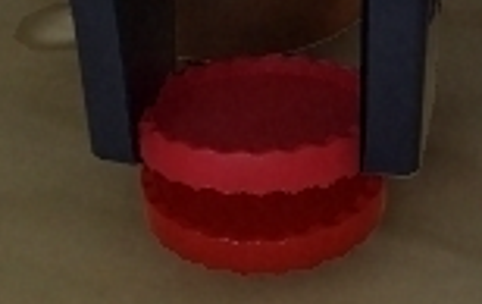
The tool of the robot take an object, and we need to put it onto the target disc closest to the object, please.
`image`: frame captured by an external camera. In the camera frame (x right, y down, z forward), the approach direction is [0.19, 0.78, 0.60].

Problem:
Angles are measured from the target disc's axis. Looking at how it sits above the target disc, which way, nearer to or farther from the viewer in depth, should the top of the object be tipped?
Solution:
Toward the viewer

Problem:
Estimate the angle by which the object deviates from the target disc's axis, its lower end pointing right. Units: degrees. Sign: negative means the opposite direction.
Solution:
-1
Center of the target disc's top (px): (260, 166)
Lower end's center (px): (259, 141)
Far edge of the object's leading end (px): (256, 93)
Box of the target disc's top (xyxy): [141, 101, 385, 240]
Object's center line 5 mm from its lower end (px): (258, 106)
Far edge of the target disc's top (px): (257, 101)
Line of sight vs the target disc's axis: 55°
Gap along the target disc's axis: 0.0042 m
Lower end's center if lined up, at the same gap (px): (259, 140)
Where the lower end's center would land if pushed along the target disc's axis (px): (260, 167)
